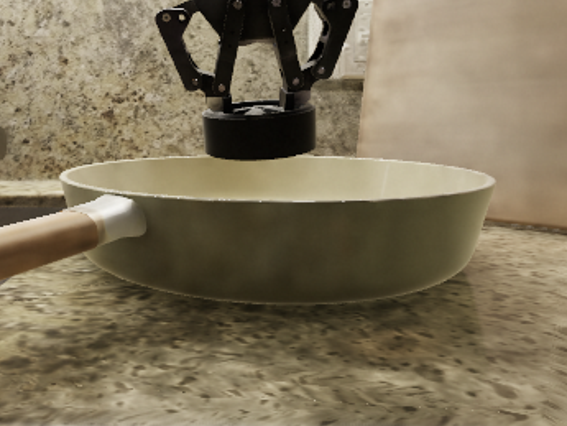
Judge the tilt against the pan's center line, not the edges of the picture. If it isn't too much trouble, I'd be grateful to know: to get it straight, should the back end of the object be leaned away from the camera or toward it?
Away
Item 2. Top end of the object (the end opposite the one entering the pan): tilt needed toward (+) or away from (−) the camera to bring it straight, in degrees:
-10°
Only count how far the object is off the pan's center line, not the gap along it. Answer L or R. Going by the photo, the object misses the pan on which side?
L
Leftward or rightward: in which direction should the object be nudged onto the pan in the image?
Rightward
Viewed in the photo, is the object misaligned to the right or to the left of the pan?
Left
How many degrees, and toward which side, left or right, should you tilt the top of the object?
3 degrees, right
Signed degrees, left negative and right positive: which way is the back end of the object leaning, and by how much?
-3°
